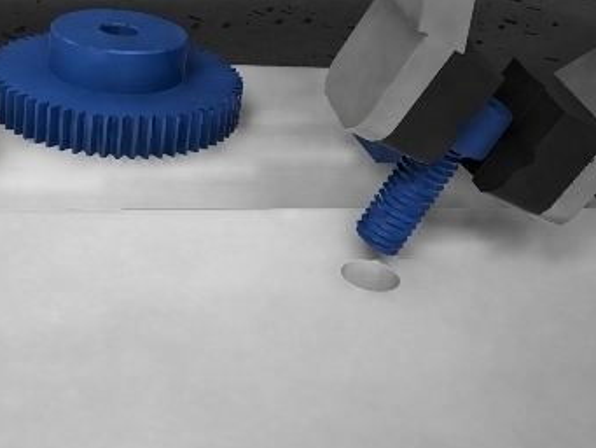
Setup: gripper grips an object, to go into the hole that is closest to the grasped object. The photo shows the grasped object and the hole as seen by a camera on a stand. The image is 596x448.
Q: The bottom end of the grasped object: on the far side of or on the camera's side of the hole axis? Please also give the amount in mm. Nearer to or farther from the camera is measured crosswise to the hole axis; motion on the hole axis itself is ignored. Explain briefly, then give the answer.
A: Bottom at (375, 239), hole at (370, 274)
Gap along the axis ≈ 2.6 mm
Pushed straight in, it lands at (372, 253)
Its miss has a component of 21.1 px away from the camera
Scale that way ≈ 3.03 px/mm
Offset = 21.1 / 3.03 = 7.0 mm
So: far side, 7.0 mm
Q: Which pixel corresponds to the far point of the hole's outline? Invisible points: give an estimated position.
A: (373, 261)
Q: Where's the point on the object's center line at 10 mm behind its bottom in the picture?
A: (410, 190)
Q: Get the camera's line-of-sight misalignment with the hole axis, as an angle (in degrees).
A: 60°
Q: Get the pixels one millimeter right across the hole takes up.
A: 6.5
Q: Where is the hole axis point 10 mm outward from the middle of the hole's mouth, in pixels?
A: (382, 218)
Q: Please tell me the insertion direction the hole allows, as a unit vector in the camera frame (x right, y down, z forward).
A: [-0.10, 0.90, 0.42]
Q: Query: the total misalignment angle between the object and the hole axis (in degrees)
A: 22°
